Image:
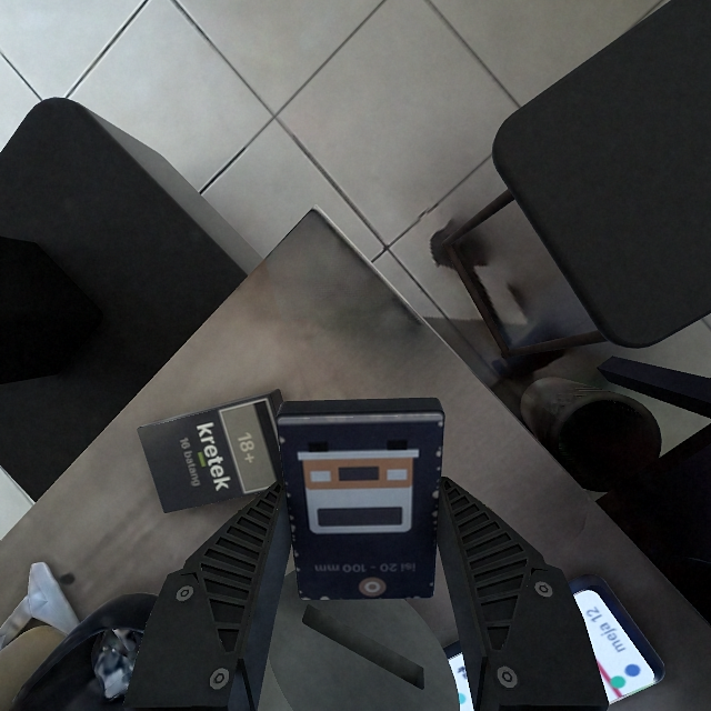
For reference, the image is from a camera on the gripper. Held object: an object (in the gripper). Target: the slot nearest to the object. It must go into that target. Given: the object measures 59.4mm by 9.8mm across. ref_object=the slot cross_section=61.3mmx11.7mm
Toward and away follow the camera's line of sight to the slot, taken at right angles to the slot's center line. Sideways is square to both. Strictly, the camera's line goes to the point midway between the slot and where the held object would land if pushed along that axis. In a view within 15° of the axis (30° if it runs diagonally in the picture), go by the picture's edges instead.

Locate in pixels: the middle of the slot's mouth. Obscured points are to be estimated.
(363, 645)

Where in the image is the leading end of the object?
(366, 590)

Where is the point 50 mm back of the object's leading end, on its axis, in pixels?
(363, 504)

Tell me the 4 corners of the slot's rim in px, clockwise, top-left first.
(307, 603), (423, 667), (424, 691), (301, 622)

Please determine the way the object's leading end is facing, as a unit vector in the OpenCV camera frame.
[0.03, 0.92, 0.39]

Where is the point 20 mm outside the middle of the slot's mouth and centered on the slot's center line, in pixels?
(382, 611)

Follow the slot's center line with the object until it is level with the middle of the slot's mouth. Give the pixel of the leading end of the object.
(341, 635)

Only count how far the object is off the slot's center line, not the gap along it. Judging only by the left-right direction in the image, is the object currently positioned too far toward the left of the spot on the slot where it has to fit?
Yes

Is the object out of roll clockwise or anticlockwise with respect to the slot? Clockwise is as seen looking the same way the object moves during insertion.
anticlockwise

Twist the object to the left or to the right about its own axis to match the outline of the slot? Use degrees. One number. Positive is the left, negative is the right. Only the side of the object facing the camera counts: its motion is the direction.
11

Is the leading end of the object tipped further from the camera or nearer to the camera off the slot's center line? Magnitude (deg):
further, 24 deg

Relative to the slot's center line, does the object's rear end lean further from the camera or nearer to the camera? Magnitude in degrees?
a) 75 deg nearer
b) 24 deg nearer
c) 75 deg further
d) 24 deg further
b

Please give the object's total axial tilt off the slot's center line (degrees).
30 deg
